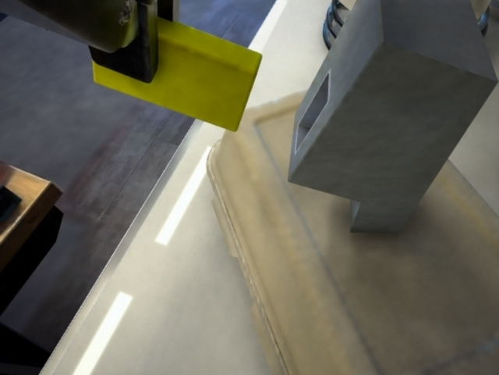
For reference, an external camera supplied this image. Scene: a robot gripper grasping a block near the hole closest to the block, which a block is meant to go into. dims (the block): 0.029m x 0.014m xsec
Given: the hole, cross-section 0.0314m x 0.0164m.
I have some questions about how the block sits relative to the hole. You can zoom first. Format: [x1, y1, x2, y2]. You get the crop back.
[90, 0, 370, 280]
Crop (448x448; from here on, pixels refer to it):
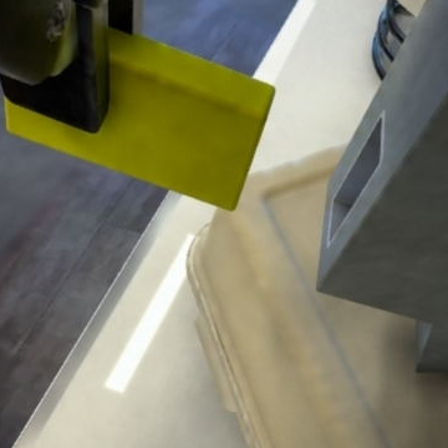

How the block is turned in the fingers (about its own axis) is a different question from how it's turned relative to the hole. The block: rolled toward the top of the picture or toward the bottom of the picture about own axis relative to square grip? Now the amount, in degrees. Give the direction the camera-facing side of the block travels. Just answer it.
17° up

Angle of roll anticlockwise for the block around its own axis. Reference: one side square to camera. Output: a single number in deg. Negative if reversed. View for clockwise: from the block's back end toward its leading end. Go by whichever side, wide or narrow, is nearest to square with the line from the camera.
-36

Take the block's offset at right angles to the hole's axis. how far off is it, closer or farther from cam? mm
closer, 4.2 mm

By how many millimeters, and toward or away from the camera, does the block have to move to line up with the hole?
4.2 mm away from the camera.

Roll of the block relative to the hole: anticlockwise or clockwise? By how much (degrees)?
7° anticlockwise

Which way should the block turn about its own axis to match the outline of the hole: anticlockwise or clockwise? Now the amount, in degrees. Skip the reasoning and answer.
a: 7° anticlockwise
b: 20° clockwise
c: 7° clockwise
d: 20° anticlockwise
c

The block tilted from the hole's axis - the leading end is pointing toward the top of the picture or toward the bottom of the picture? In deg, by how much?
3° down

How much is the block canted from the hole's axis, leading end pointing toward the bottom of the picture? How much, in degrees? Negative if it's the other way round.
3

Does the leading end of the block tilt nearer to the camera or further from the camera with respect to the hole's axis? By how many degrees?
3° nearer

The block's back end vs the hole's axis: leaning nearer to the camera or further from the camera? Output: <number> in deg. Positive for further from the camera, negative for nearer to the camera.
3
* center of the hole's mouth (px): (353, 183)
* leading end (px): (254, 153)
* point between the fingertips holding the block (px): (78, 76)
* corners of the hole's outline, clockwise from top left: (382, 114), (379, 162), (328, 244), (333, 199)
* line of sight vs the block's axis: 89°
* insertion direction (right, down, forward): [0.96, 0.26, 0.13]
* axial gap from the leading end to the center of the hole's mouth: 26.5 mm
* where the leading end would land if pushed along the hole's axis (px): (357, 185)
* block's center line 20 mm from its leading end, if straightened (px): (173, 127)
